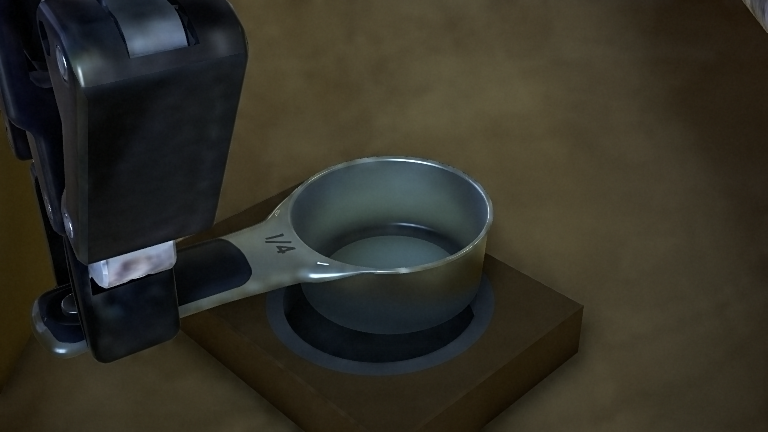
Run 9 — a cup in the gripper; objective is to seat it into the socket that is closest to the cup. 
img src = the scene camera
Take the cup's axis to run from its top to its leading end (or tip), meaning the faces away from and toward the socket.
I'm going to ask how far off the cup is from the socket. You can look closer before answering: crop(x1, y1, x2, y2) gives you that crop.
crop(100, 2, 530, 432)
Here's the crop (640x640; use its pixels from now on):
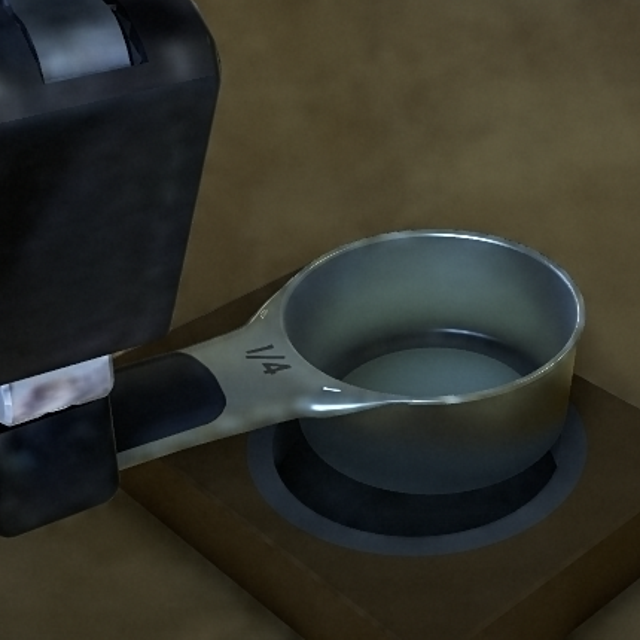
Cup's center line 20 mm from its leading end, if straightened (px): (431, 329)
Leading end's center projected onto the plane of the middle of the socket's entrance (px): (432, 412)
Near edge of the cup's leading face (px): (434, 499)
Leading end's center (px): (432, 411)
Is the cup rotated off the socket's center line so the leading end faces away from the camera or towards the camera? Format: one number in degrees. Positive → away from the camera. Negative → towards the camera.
0
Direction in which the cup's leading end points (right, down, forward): [0.02, 0.83, 0.56]
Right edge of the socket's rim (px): (560, 435)
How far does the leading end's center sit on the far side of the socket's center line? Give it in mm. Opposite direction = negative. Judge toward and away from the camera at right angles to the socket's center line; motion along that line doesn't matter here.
8.3
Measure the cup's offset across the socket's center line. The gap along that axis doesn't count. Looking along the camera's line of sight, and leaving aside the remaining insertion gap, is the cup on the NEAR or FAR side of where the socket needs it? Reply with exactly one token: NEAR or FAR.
FAR
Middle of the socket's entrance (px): (416, 438)
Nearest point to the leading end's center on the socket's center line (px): (416, 437)
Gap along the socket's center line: 0.2 mm
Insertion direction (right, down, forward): [0.02, 0.83, 0.55]
